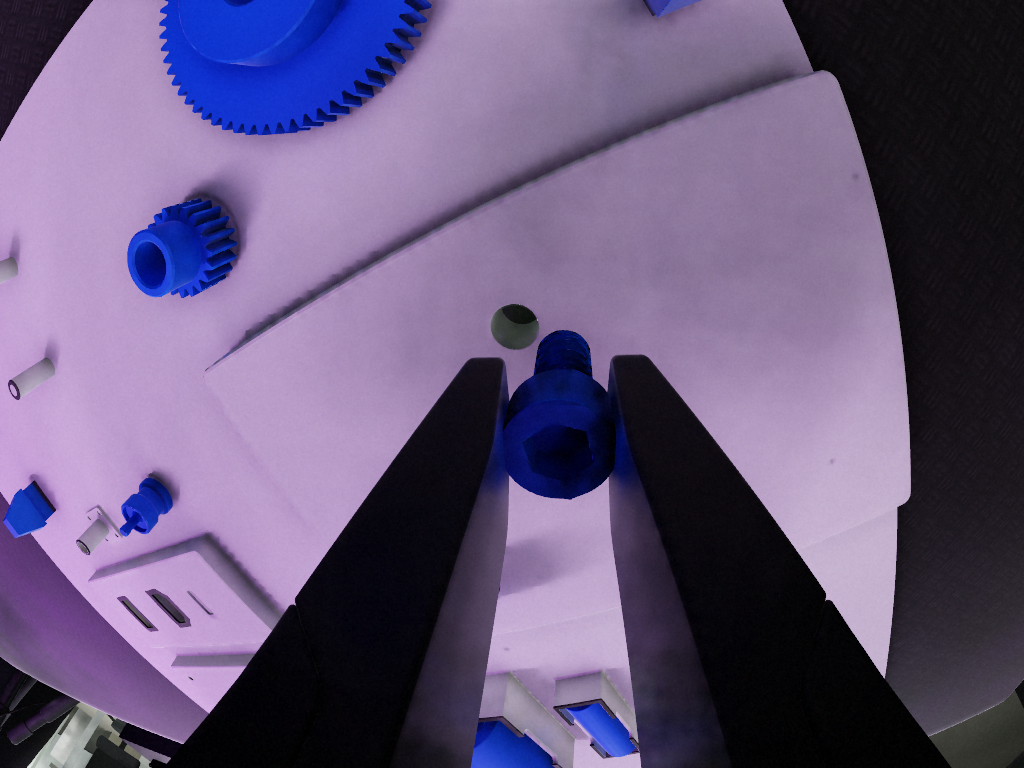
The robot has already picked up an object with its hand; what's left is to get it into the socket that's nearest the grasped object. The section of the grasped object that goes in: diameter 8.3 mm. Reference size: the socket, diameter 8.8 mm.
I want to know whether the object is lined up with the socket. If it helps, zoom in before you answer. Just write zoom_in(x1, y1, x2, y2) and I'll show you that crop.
zoom_in(440, 250, 680, 490)
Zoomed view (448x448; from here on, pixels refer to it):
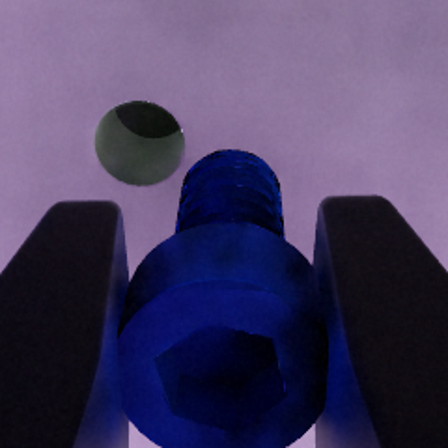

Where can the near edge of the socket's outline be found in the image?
[146, 102]

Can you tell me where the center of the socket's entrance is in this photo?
[139, 144]

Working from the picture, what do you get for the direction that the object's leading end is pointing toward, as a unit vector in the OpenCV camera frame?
[0.12, -0.44, 0.89]

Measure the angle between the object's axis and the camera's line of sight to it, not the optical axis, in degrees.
23°

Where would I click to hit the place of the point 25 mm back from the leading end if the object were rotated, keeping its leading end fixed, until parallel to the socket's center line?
[220, 359]

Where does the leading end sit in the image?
[230, 193]

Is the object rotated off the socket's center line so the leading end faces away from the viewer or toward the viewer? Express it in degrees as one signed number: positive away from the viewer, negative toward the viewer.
+1

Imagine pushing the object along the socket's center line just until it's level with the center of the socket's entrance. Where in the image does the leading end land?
[234, 125]

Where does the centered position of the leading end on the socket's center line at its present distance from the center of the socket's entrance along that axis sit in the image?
[117, 214]

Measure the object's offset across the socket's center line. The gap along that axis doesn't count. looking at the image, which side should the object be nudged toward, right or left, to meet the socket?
left

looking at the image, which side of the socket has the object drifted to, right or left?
right

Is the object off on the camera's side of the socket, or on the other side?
the camera's side

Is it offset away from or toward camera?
Toward

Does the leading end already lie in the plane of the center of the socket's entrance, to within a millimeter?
No

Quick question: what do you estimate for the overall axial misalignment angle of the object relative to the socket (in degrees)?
1°
